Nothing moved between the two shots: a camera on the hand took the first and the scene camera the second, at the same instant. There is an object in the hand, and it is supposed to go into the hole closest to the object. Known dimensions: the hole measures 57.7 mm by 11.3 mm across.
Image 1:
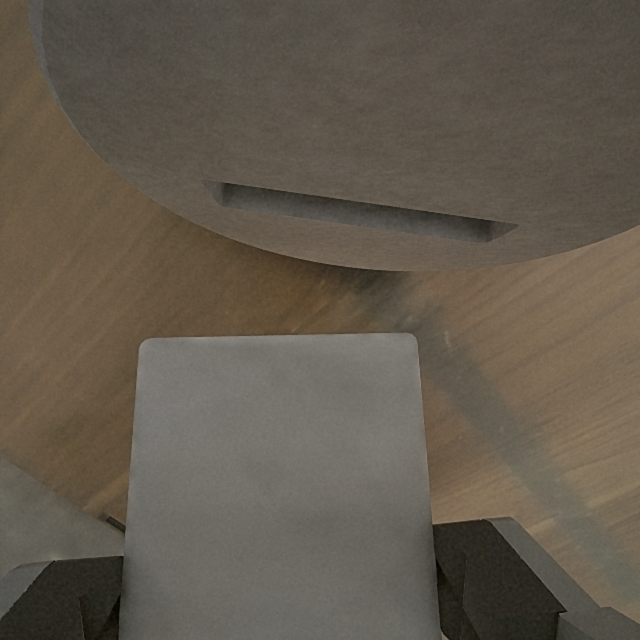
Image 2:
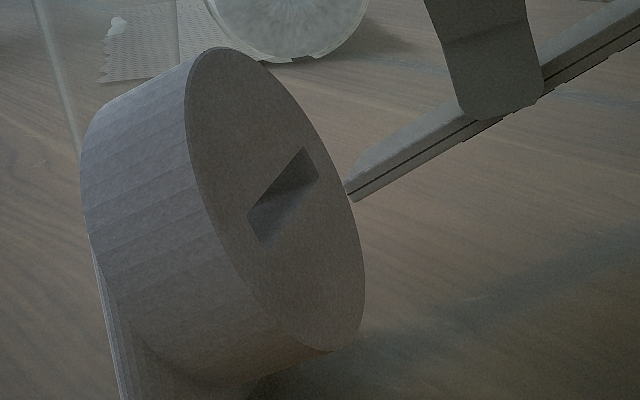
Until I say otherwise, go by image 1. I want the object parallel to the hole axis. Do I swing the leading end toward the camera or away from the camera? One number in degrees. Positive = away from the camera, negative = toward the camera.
-5
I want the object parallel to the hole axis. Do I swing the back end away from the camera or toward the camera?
away
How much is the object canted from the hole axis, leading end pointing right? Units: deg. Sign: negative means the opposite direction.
-8
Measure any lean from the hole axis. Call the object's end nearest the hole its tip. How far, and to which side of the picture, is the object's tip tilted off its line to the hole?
8° to the left
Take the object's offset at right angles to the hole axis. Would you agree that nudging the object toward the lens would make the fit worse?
No
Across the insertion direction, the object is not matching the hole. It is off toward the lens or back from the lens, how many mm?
Back from the lens, 1.0 mm.
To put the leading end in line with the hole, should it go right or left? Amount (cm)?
right, 1.01 cm
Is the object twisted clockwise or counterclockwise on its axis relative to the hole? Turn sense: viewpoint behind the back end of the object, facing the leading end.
clockwise
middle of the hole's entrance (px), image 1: (356, 214)
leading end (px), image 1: (287, 332)
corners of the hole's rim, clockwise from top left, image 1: (198, 178), (522, 224), (485, 243), (219, 206)
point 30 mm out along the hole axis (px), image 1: (335, 367)
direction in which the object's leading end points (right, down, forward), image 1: [-0.01, -0.99, 0.12]
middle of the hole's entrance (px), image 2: (286, 194)
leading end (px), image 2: (356, 176)
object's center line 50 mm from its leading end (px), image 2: (526, 78)
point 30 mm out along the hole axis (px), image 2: (379, 153)
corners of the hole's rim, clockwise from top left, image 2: (303, 145), (320, 176), (266, 253), (245, 215)
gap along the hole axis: 2.47 cm
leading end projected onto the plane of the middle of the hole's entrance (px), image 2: (278, 210)
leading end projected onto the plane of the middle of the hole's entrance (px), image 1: (305, 209)
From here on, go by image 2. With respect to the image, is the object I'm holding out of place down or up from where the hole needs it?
down
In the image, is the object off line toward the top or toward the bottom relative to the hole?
Toward the bottom
